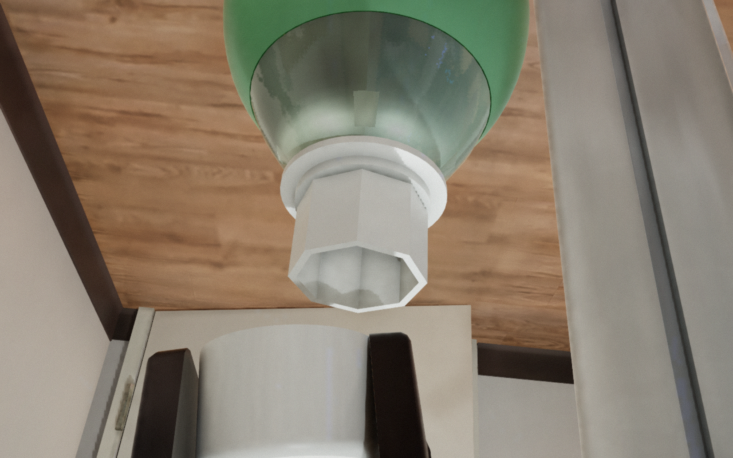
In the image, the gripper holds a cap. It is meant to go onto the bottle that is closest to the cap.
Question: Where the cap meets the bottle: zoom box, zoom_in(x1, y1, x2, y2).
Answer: zoom_in(80, 8, 530, 458)
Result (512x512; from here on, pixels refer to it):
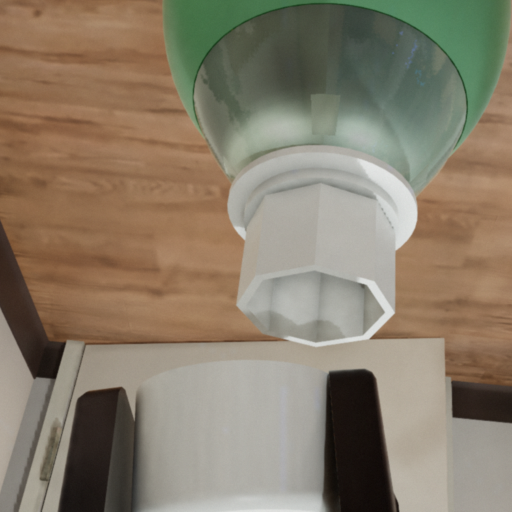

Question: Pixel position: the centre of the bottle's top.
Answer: (315, 309)

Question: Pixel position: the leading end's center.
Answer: (239, 393)

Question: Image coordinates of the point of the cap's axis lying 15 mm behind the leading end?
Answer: (241, 497)

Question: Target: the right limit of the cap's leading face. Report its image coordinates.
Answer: (339, 390)

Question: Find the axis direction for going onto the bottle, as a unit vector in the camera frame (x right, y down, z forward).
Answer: [0.07, -0.82, 0.57]

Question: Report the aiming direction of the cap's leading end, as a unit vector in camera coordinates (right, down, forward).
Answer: [-0.06, -0.89, 0.45]

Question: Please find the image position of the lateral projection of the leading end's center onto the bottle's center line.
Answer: (308, 392)

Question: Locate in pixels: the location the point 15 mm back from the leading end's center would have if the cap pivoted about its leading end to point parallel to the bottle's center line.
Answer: (225, 493)

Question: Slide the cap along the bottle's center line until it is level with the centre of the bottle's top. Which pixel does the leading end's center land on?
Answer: (250, 312)

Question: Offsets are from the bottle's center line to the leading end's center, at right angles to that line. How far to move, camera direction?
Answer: 3 mm toward the camera.

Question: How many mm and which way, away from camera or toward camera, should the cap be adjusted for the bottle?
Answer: 3 mm toward the camera.

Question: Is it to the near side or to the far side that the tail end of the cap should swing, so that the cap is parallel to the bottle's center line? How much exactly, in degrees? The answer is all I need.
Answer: near side, 8°

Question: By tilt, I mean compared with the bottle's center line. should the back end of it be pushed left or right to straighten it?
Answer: left

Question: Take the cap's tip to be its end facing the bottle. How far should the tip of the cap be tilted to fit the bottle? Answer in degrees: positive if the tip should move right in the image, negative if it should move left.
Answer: +8°

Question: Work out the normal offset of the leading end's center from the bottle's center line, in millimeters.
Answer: 11 mm
